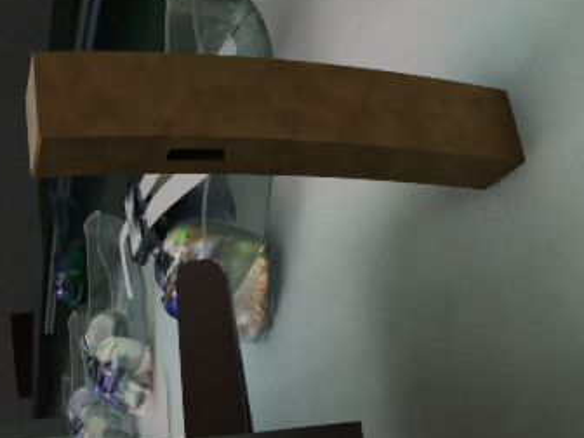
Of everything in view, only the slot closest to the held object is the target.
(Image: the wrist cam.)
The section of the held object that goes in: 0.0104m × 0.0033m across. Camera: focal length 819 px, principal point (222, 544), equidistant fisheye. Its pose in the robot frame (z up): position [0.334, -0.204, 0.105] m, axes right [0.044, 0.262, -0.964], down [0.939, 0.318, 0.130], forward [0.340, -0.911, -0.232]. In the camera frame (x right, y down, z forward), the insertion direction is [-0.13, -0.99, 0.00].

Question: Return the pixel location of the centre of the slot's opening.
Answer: (198, 154)
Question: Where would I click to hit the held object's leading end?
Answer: (200, 259)
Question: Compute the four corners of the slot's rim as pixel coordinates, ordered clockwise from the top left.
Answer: (170, 148), (233, 149), (225, 161), (164, 160)
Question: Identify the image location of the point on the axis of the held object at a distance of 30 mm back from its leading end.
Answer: (218, 418)
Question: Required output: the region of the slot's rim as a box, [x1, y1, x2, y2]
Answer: [164, 148, 233, 161]
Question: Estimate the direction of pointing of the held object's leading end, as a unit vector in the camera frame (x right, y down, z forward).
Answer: [-0.11, -0.95, -0.29]
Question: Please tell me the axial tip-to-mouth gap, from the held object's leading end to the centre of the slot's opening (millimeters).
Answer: 17.5 mm
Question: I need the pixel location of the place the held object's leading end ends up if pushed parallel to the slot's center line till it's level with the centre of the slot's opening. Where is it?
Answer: (189, 175)
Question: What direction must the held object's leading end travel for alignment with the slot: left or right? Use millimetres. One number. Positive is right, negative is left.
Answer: 2.3
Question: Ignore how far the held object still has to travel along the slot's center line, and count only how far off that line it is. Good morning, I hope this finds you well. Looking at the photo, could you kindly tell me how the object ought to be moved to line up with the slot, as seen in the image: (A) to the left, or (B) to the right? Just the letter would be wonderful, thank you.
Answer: B
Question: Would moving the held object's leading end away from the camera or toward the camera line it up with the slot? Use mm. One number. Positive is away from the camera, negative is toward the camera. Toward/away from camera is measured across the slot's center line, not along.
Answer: -8.3
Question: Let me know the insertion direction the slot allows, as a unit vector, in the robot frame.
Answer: [-0.94, -0.35, 0.00]
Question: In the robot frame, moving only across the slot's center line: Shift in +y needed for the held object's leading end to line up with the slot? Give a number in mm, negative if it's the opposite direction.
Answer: 8.1
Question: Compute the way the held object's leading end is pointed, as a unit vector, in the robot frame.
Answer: [-1.00, -0.07, 0.05]
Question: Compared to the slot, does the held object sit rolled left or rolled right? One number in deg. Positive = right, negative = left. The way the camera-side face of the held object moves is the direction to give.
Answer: -31
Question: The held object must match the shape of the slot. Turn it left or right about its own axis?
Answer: right
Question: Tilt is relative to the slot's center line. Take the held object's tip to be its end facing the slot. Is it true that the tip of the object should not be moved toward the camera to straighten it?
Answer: Yes
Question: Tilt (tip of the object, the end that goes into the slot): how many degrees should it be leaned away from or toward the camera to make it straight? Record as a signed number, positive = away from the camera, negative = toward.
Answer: 17°
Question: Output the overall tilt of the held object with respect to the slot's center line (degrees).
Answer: 17 degrees
